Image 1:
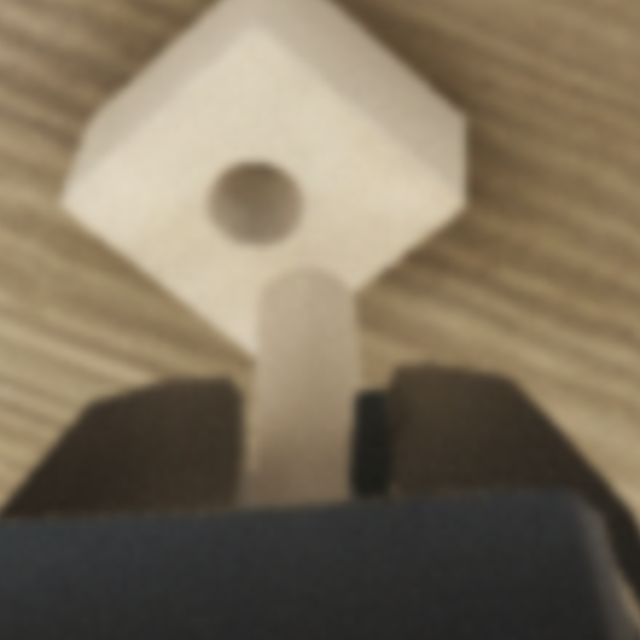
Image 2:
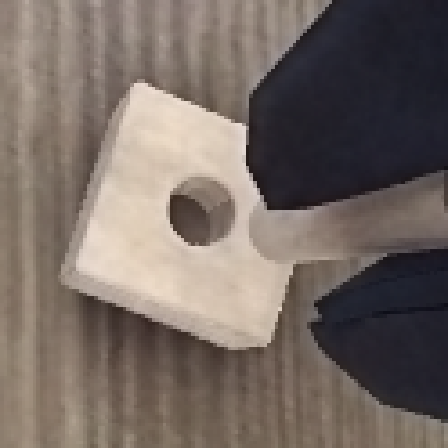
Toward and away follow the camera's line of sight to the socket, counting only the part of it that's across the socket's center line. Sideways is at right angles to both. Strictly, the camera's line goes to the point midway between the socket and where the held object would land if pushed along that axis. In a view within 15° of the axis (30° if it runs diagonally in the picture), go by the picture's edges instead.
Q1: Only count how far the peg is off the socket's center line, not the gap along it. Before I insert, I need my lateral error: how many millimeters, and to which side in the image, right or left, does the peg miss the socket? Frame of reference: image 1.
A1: 6.2 mm, right
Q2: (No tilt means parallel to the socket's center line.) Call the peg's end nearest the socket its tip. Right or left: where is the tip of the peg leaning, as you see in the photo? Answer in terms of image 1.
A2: left
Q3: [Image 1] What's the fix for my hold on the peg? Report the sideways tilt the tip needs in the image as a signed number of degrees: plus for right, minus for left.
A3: 5°
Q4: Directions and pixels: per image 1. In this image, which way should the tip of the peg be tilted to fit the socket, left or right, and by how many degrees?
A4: Right, 5 degrees
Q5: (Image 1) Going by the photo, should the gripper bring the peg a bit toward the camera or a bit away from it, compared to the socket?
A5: A bit away from the camera, 3.0 mm.
